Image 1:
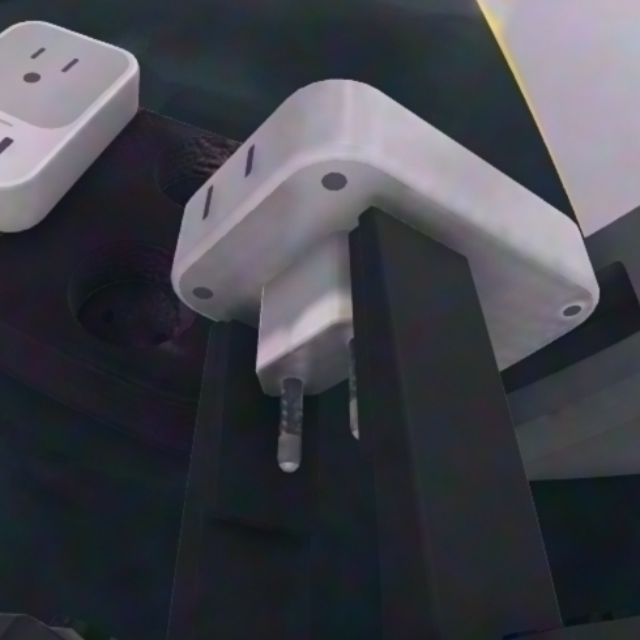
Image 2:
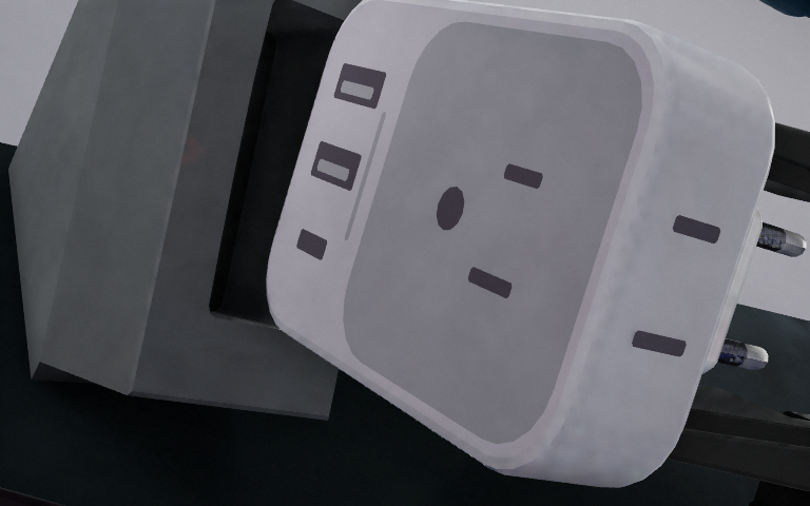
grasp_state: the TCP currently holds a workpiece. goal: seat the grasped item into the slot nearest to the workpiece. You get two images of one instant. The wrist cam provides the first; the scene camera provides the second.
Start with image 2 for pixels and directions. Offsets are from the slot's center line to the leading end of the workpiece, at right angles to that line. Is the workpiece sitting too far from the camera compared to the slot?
Yes
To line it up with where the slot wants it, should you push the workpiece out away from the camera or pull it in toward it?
Pull in
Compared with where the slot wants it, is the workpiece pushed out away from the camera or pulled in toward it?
Pushed out
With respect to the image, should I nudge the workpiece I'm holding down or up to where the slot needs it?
down
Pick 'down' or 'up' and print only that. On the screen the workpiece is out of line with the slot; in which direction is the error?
up
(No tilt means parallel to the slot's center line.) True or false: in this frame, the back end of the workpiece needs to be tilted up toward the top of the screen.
True
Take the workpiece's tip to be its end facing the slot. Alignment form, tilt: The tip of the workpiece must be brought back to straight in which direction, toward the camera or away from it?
The tip must be brought back 8° toward the camera.
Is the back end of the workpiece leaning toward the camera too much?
Yes
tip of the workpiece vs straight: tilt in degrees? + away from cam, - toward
+8°
